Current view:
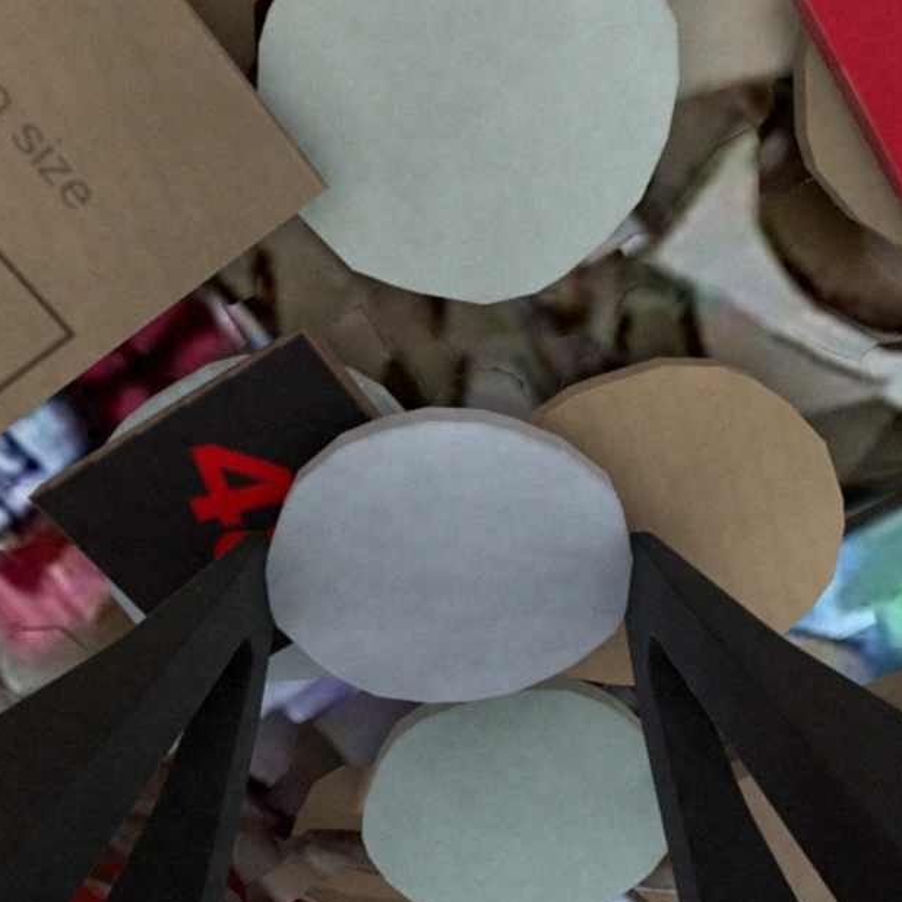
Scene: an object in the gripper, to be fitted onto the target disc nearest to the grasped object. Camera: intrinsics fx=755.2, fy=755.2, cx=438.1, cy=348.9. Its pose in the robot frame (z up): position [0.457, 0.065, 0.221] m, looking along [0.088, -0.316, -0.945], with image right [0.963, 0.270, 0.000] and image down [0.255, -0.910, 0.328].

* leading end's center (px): [449, 563]
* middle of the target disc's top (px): [653, 541]
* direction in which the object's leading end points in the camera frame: [-0.02, -0.43, 0.90]
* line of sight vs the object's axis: 42°
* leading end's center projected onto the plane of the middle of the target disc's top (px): [449, 550]

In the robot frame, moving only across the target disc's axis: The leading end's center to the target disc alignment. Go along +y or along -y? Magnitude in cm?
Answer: +y, 1.01 cm

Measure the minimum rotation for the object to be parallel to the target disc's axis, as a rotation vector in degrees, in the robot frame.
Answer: [-6, -3, 0]

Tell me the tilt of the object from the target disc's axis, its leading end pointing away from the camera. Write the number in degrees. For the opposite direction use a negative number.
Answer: -7

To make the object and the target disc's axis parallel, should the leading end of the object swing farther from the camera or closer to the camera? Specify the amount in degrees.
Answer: farther, 7°

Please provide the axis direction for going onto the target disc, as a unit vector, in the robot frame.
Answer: [0.00, 0.00, -1.00]

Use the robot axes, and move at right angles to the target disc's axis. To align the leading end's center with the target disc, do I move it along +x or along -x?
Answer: +x

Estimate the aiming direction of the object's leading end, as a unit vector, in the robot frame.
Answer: [-0.05, 0.11, -0.99]
